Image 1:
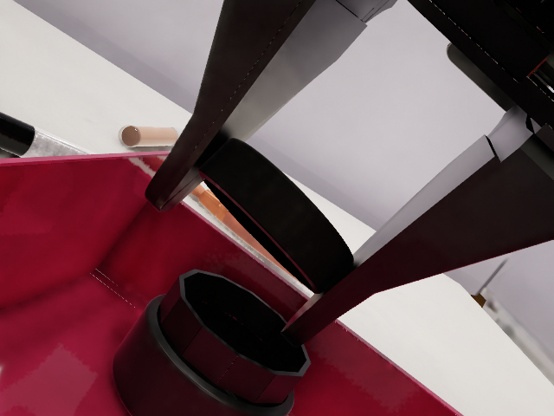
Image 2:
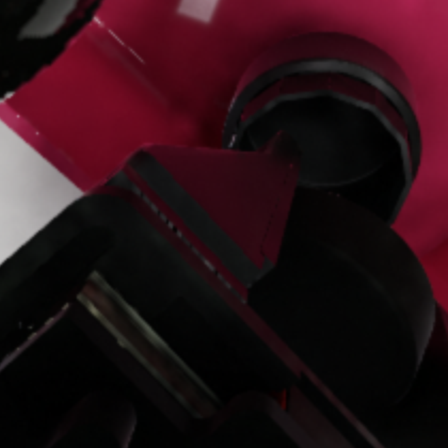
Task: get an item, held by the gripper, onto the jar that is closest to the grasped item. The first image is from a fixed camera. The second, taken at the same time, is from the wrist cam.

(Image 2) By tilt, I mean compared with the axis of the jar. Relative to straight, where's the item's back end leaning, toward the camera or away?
It's leaning away from the camera.

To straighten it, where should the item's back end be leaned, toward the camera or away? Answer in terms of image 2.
It should be leaned toward the camera.

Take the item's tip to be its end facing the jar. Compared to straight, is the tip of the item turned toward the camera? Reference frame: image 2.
Yes

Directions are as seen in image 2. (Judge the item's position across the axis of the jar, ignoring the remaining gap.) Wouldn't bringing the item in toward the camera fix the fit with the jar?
Yes

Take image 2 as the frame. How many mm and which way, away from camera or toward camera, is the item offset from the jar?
13 mm away from the camera.

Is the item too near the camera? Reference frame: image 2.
No

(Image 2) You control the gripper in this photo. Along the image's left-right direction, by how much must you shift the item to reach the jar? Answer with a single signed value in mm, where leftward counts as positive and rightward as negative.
+3 mm

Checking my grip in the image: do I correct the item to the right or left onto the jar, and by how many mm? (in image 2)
Left, 3 mm

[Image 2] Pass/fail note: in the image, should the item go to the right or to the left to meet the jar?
To the left

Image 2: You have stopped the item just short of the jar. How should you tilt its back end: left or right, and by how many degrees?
Right, 19°

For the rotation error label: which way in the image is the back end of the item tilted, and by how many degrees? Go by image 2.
Left, 19°
